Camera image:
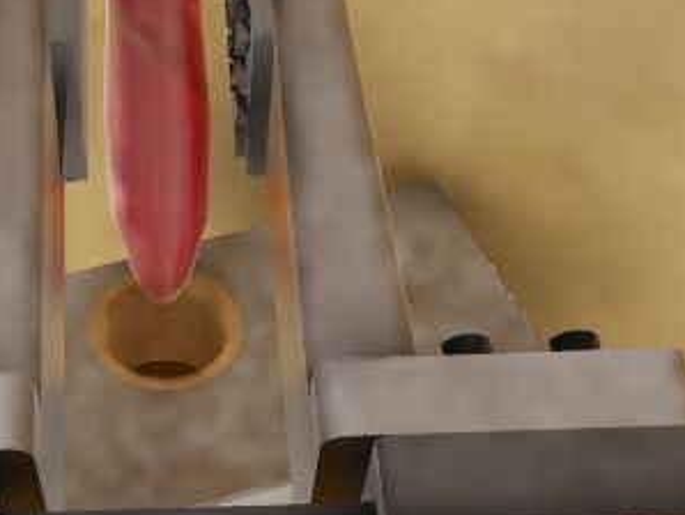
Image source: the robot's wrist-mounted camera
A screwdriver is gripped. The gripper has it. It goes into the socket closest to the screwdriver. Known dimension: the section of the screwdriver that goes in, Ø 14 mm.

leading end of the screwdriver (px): x=163, y=295
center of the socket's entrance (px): x=164, y=326
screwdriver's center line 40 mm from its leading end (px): x=155, y=82
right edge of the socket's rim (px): x=230, y=326
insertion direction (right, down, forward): [0.03, 0.72, 0.69]
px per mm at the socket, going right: 6.7
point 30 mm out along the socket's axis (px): x=164, y=185
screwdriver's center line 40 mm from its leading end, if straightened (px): x=161, y=94
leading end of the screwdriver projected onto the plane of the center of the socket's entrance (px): x=163, y=315
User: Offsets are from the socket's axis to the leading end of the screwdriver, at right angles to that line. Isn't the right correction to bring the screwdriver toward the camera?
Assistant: Yes
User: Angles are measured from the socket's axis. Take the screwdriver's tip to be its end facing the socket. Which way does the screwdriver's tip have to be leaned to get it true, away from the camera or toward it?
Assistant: Away
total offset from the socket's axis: 2 mm
